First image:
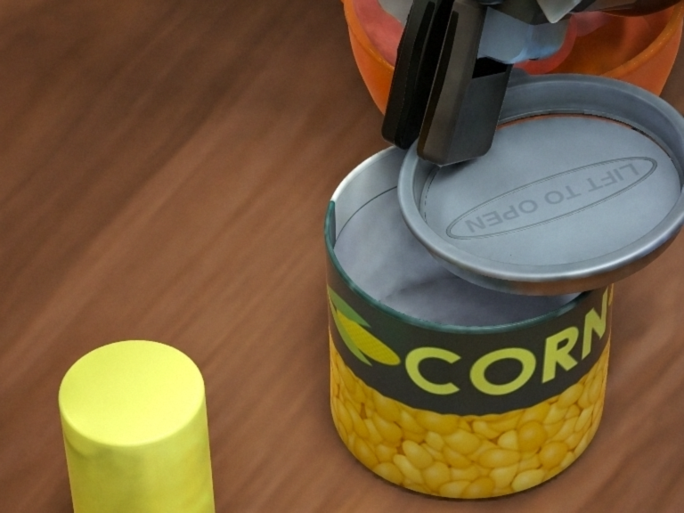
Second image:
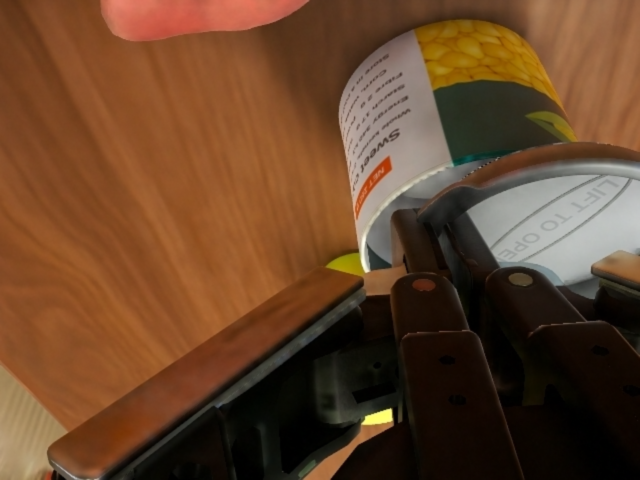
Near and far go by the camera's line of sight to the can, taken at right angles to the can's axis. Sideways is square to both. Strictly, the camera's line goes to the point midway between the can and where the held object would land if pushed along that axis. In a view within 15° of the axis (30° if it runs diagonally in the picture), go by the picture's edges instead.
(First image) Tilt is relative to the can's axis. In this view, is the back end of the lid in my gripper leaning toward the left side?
Yes
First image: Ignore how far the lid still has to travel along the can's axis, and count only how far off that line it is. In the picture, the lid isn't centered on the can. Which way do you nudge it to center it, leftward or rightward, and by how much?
Leftward, 17.7 mm
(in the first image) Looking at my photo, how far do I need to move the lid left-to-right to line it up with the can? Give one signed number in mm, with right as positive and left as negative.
-17.7 mm
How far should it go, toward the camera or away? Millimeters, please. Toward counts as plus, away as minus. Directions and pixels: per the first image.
+2.5 mm
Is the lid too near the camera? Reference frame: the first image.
No
